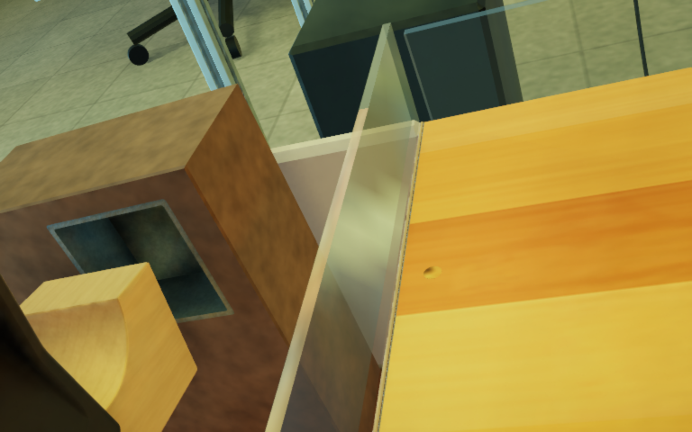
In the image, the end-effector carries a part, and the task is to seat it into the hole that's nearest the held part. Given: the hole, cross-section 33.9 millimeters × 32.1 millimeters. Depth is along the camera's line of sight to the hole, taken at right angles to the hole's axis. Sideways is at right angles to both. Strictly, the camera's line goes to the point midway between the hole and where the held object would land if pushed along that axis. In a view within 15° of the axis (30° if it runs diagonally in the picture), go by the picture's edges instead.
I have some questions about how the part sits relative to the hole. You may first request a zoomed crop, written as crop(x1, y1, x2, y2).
crop(0, 72, 360, 432)
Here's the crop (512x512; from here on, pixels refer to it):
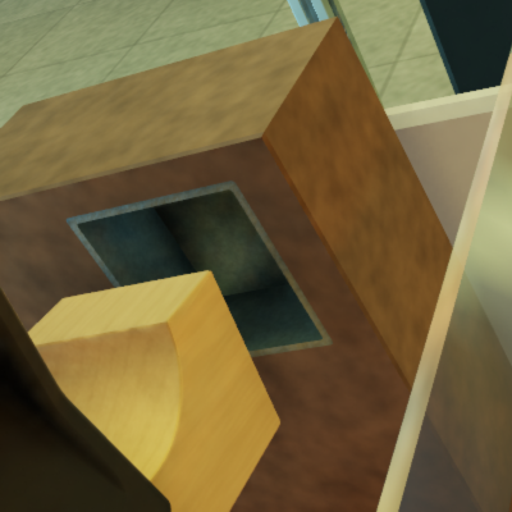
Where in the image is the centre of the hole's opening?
(201, 282)
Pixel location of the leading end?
(173, 360)
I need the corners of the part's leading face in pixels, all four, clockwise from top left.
(62, 296), (211, 268), (282, 422), (139, 442)
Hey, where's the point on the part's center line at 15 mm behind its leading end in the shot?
(129, 416)
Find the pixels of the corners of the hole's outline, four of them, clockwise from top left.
(75, 224), (231, 189), (323, 339), (176, 362)
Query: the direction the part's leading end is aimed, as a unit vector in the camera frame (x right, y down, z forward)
[0.19, -0.45, 0.88]
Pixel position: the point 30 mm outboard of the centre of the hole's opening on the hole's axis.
(124, 412)
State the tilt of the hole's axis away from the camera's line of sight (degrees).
49
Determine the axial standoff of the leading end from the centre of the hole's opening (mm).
15
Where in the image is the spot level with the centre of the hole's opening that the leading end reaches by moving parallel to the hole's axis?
(207, 301)
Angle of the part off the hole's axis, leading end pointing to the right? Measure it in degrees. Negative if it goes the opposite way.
6
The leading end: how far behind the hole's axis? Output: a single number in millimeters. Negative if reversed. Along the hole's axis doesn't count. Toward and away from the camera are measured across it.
3
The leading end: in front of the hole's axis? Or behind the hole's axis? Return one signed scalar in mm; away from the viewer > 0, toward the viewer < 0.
3
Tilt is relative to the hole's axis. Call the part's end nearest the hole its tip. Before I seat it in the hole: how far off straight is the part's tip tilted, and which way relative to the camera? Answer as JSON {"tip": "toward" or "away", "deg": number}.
{"tip": "away", "deg": 9}
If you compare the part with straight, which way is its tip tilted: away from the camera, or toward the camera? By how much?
Away from the camera, 9 degrees
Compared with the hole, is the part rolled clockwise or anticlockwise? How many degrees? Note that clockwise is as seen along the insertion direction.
2° clockwise
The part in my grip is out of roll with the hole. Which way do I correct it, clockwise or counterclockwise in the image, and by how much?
Counterclockwise, by 2°.
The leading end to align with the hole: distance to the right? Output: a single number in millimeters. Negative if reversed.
-3
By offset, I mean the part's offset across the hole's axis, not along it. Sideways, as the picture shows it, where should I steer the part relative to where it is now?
Further left
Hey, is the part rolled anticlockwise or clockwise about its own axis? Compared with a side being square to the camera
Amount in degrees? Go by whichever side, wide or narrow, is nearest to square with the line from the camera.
35° clockwise
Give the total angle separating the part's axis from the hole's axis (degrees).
11
